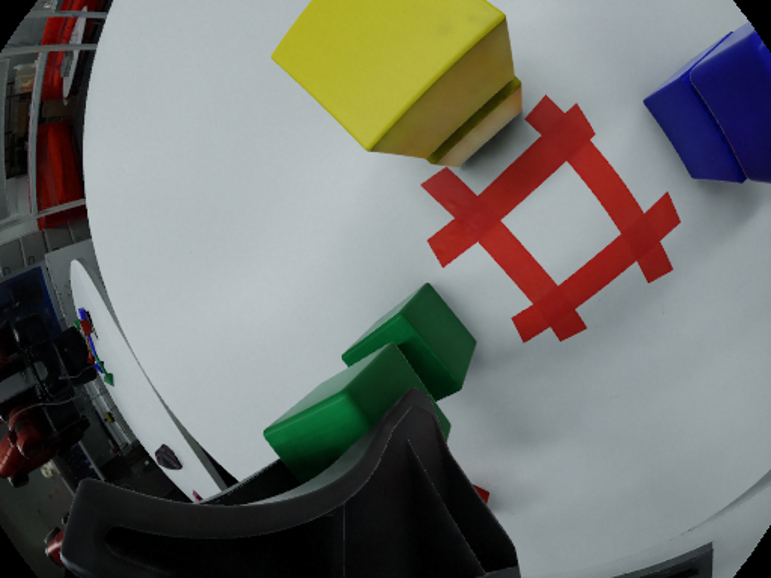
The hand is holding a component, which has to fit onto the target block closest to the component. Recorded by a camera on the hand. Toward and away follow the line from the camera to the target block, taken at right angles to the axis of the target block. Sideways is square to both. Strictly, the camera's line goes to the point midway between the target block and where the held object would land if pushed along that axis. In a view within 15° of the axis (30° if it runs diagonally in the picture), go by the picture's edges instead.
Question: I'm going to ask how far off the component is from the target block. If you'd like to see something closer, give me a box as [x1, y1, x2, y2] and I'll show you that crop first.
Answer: [310, 260, 530, 480]
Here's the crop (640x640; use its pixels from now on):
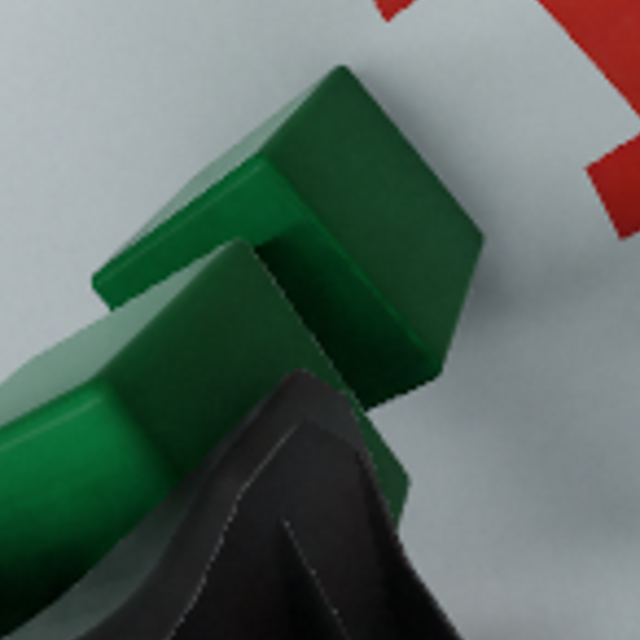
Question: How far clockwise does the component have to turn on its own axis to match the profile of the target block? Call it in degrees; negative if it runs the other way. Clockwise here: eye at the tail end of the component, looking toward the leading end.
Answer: -4
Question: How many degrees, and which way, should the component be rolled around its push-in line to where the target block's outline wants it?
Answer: 4° counterclockwise.
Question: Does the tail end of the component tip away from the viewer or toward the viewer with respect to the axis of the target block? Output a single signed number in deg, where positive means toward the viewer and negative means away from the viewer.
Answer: +12
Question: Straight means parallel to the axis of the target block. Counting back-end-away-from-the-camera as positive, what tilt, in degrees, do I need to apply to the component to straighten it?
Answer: 12 degrees
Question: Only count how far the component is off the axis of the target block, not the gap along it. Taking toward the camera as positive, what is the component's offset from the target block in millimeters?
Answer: -5.5 mm
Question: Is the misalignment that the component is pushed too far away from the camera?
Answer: Yes
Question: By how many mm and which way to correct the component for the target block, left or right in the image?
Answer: 3.2 mm left
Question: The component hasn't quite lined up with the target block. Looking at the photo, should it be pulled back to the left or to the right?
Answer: It should be pulled back to the left.
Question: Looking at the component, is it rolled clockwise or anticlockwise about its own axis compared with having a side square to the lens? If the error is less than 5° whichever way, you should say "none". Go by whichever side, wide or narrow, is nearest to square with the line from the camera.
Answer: Clockwise
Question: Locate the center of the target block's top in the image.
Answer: [251, 333]
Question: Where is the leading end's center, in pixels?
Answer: [213, 421]
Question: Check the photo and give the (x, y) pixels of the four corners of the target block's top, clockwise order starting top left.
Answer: [82, 285], [255, 158], [442, 379], [247, 468]
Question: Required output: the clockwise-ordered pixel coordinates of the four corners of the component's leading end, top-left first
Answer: [29, 358], [245, 230], [417, 479], [186, 569]
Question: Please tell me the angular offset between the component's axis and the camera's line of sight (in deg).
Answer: 37°
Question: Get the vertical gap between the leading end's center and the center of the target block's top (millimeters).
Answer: 17.5 mm
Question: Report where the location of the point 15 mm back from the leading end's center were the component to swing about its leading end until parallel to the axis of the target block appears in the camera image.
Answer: [172, 479]
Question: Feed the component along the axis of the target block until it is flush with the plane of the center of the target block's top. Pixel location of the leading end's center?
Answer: [253, 361]
